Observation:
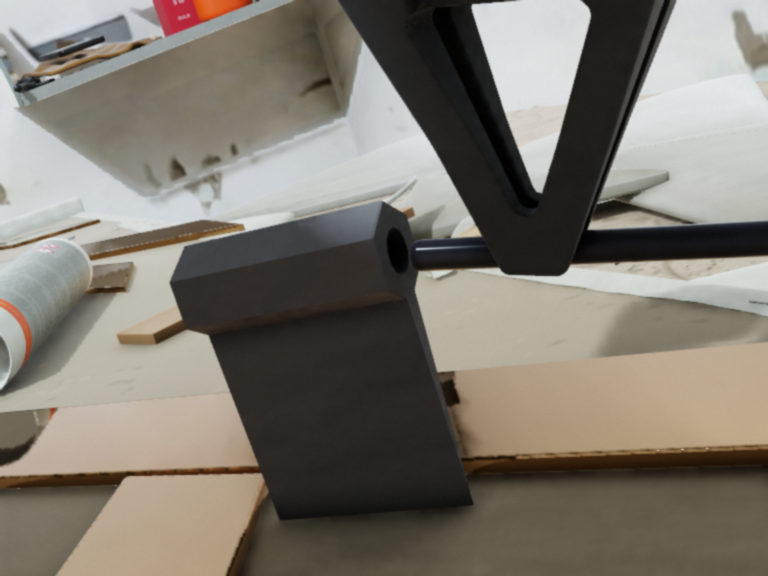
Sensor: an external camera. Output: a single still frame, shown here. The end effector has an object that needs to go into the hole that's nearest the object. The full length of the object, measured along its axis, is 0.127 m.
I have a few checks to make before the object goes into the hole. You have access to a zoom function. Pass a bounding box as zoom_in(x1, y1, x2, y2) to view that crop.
zoom_in(370, 170, 500, 300)
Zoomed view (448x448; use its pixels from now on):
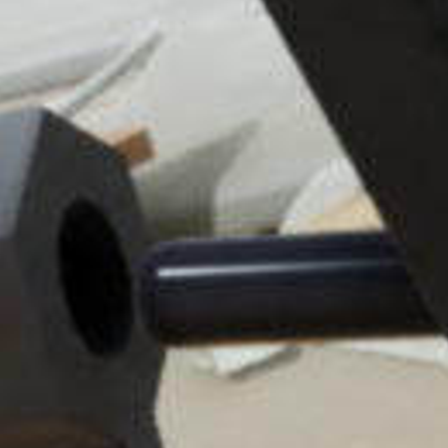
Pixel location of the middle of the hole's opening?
(96, 279)
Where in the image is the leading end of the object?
(149, 296)
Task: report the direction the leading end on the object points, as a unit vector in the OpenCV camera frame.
[-0.91, 0.03, 0.41]
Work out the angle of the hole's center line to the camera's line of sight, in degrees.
66°
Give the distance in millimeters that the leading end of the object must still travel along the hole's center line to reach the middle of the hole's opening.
3.7 mm
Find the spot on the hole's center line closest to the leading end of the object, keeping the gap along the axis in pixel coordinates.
(144, 269)
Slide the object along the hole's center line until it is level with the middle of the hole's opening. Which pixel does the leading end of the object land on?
(101, 306)
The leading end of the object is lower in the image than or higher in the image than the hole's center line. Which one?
Lower
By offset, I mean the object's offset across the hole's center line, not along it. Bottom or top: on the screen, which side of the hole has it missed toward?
bottom
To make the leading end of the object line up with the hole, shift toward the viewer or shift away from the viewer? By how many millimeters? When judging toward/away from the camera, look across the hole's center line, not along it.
0.0 mm
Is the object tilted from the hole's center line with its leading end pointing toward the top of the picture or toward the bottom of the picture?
Up
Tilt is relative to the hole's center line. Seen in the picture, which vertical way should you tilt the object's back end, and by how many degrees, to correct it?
Up, 8°
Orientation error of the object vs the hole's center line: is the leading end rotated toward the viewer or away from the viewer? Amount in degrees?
Toward, 1°
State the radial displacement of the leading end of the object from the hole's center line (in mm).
1.9 mm
